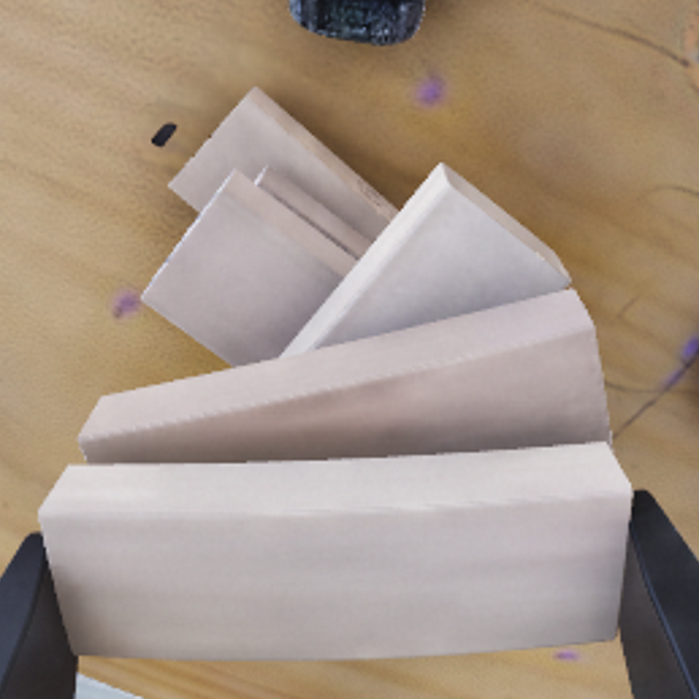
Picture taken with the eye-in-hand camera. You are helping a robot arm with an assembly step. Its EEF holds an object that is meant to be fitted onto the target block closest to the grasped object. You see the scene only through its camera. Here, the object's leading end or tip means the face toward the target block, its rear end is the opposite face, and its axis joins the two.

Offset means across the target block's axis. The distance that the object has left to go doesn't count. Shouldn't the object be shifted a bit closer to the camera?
Yes

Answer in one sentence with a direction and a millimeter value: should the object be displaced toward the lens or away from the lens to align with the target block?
It should be displaced 8.9 mm toward the lens.

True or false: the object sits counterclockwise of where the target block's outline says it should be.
False.

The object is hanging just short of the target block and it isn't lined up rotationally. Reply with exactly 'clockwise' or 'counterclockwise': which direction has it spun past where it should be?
clockwise

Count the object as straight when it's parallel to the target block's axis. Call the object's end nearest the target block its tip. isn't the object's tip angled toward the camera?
no

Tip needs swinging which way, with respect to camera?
Toward the camera.
